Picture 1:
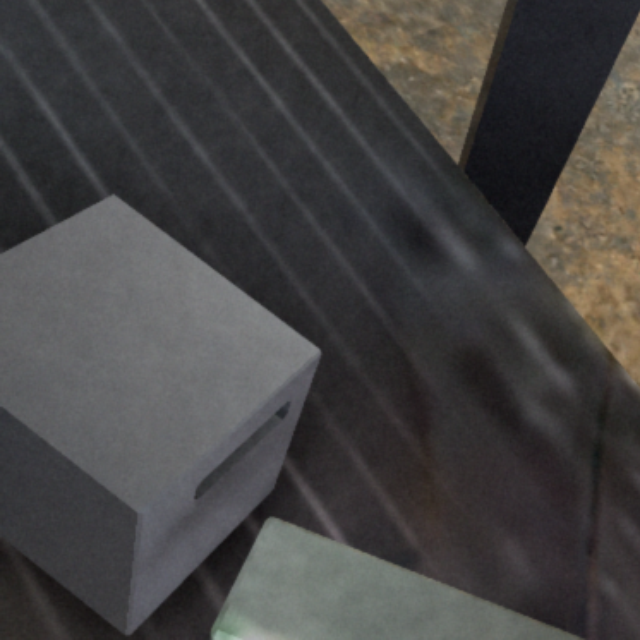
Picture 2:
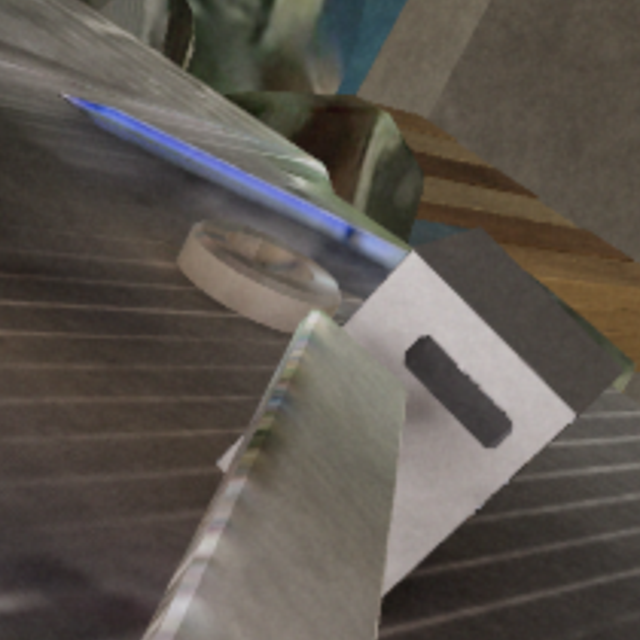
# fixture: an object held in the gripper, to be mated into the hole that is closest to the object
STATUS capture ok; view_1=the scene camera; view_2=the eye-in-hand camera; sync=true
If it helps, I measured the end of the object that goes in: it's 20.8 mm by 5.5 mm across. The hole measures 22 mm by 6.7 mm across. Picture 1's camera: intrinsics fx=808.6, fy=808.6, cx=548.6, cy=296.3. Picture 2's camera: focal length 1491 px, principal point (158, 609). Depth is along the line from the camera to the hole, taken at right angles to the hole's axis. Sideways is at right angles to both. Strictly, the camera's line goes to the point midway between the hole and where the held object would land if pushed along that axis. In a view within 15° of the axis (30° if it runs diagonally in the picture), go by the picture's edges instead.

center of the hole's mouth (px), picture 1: (245, 448)
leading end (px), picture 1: (236, 574)
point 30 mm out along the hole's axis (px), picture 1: (389, 558)
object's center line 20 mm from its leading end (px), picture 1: (357, 621)
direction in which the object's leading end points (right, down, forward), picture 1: [-0.93, -0.38, -0.04]
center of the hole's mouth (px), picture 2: (457, 392)
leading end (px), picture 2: (354, 358)
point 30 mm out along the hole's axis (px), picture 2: (406, 426)
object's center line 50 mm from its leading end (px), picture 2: (329, 449)
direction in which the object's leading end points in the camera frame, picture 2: [0.18, -0.39, 0.90]
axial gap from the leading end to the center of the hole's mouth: 12.6 mm
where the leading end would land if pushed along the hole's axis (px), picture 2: (378, 346)
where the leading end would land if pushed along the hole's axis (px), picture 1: (173, 524)

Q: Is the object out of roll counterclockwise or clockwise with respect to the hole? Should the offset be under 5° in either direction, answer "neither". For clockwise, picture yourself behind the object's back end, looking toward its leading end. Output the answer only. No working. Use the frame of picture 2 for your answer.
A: neither

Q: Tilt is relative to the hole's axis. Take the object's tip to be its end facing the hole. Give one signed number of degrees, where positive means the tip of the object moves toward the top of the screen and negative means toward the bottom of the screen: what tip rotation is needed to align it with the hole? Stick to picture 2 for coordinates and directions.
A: -11

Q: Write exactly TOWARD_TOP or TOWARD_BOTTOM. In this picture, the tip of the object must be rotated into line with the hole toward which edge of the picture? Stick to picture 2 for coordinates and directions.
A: TOWARD_BOTTOM

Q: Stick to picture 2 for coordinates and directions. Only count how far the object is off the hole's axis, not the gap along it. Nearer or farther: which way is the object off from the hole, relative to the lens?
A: Farther

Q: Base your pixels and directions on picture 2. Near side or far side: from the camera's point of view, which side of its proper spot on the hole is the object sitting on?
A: Far side

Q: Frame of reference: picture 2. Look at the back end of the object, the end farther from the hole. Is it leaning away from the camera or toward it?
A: Toward it

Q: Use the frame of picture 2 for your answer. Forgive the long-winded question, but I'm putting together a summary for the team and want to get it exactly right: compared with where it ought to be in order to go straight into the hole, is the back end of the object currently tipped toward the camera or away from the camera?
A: Toward

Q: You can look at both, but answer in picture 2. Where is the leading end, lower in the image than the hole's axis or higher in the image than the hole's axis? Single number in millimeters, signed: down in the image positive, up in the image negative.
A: -13.1

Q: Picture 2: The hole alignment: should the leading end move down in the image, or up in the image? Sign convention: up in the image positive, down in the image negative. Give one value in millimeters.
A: -13.1

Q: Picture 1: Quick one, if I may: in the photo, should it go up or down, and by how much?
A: Up, 15.4 mm

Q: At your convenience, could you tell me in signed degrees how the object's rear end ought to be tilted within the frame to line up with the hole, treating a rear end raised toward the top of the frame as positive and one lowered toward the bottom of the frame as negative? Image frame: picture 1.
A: -15°

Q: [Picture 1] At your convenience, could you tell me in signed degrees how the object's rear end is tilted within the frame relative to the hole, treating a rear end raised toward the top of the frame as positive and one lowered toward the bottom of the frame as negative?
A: +15°
